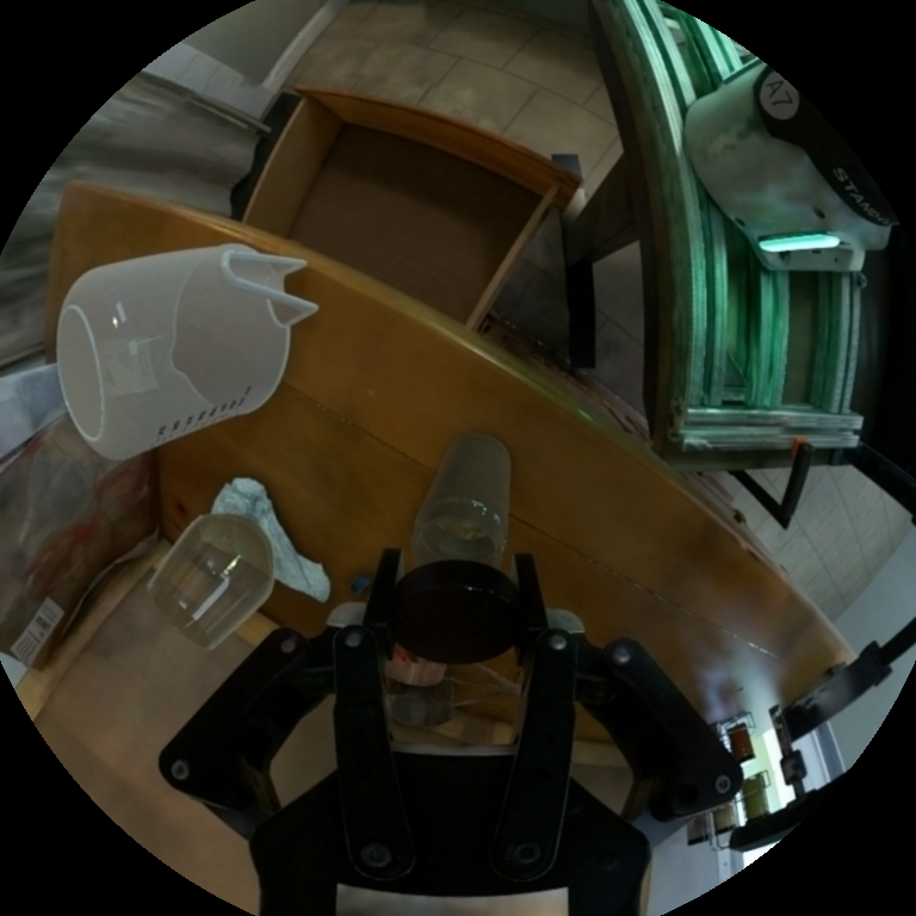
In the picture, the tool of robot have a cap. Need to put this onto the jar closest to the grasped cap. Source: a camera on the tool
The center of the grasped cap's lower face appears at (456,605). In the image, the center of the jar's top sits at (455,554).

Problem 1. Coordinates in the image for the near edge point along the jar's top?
(463,517)

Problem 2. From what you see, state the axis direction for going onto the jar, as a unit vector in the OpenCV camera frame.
[0.15, -0.43, 0.89]

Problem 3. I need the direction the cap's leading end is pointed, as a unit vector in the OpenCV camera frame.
[0.01, -0.43, 0.90]

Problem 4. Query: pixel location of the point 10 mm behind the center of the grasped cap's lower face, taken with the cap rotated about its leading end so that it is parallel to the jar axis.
(451,627)

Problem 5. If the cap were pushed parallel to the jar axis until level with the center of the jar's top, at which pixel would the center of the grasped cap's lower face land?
(467,551)

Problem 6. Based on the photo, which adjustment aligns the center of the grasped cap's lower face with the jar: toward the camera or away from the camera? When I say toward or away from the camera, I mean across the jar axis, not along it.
Away

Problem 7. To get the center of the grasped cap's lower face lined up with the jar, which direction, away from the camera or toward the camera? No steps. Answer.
Away

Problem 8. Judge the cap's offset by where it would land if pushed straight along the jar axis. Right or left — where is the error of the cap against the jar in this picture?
Right

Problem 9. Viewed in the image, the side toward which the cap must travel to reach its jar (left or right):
Left

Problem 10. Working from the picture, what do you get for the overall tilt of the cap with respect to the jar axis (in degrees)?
8°
